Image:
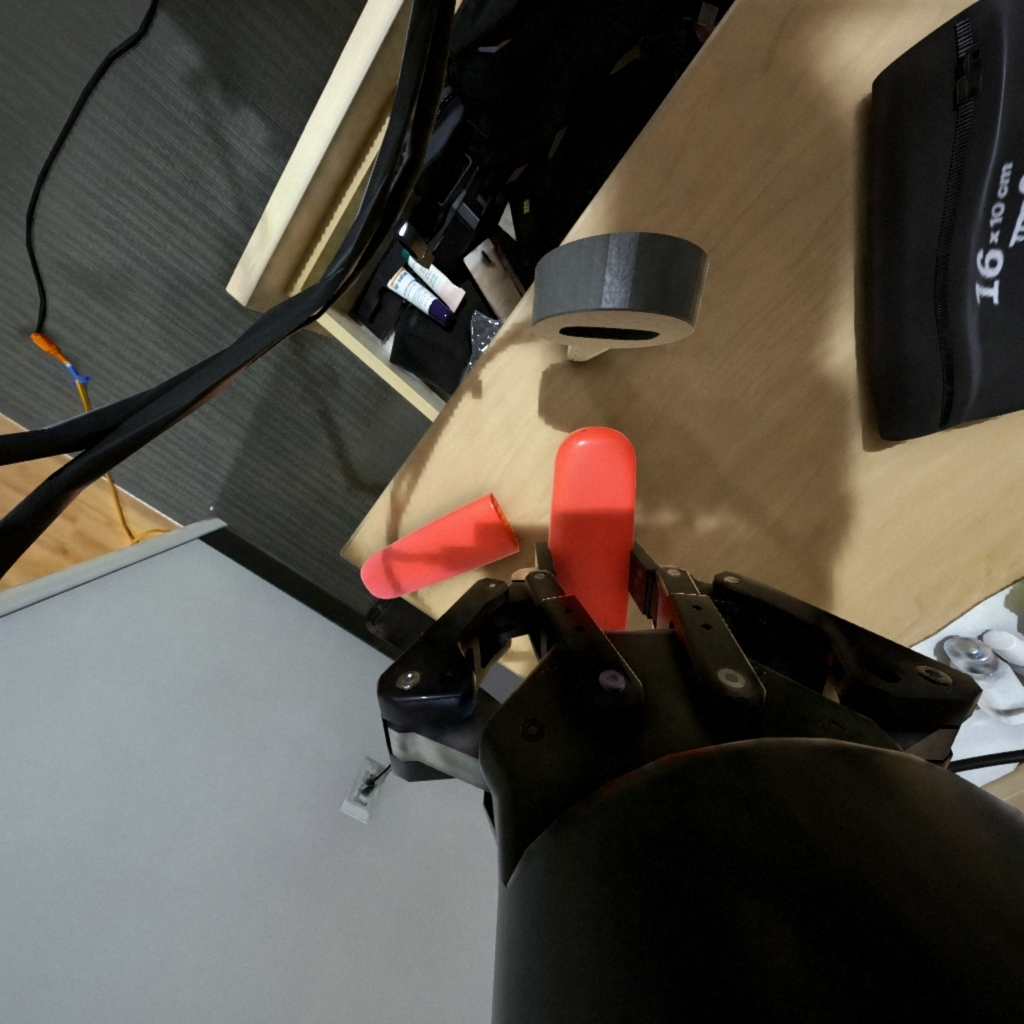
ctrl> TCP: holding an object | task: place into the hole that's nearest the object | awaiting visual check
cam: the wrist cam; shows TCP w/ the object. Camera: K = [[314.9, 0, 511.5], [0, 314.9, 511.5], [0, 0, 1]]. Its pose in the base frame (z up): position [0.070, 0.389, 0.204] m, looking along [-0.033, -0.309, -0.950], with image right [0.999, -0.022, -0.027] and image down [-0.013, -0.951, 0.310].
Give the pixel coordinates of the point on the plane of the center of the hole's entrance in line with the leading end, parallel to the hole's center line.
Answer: (608, 340)
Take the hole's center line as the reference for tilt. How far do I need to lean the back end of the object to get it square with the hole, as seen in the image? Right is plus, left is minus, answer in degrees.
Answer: -5°
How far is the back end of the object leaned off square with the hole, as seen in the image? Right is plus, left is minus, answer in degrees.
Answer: 5°
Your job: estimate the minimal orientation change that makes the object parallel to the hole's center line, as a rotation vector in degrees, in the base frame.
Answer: [1, 0, -4]
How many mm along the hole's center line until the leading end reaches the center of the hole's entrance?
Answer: 34.0 mm
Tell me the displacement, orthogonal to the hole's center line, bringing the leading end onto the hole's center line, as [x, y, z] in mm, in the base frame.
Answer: [-3.2, 0.3, 12.0]
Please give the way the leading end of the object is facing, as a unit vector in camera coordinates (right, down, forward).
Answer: [-0.01, -0.96, -0.29]
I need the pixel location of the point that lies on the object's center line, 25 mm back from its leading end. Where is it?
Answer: (592, 482)
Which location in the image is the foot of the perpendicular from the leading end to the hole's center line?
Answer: (594, 427)
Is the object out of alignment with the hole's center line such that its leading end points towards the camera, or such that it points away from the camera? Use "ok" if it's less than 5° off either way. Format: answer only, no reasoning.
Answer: ok
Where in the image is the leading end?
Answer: (595, 426)
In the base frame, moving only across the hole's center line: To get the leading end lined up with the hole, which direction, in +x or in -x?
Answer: -x
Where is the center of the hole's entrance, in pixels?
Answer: (607, 333)
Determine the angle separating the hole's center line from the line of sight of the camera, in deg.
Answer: 78
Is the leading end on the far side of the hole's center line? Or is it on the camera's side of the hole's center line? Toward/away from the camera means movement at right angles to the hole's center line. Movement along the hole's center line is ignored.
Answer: far side
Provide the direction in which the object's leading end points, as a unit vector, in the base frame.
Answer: [0.01, 1.00, -0.03]
